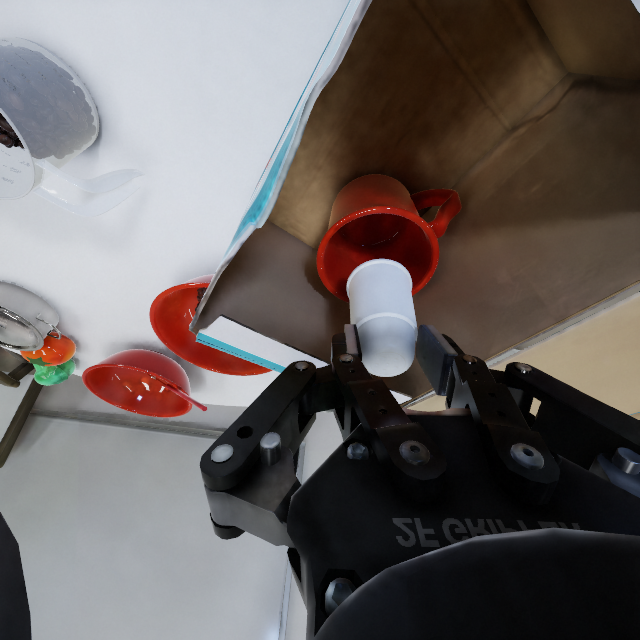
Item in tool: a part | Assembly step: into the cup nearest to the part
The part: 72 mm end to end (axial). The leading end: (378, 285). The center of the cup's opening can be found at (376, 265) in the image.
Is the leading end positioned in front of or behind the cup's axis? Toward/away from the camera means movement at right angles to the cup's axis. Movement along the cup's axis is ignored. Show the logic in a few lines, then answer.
Leading end at (378, 285), cup at (376, 265)
Gap along the axis ≈ 20.1 mm
Pushed straight in, it lands at (376, 268)
Its miss has a component of 3.4 px away from the viewer
Scale that way ≈ 1.07 px/mm
Offset = 3.4 / 1.07 = 3.2 mm
Answer: behind
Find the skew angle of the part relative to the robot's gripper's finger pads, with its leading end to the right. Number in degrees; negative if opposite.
+4
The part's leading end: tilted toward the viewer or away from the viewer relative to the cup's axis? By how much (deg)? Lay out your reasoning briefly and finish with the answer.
Leading end at (378, 285)
50 mm back along its center line: (383, 335)
If it were straight, that would be at (383, 340)
The difference has a component of 4.6 px toward the viewer
At about 1.07 px/mm, that's 4.6 / 1.07 = 4.3 mm
Its tail end leans asin(4.3 / 50) = 5° that way, so its leading end points away from the viewer
Answer: 5° away
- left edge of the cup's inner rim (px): (322, 272)
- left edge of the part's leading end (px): (346, 289)
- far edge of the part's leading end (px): (380, 309)
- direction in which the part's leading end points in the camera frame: [0.08, -0.67, 0.74]
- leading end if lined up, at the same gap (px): (377, 282)
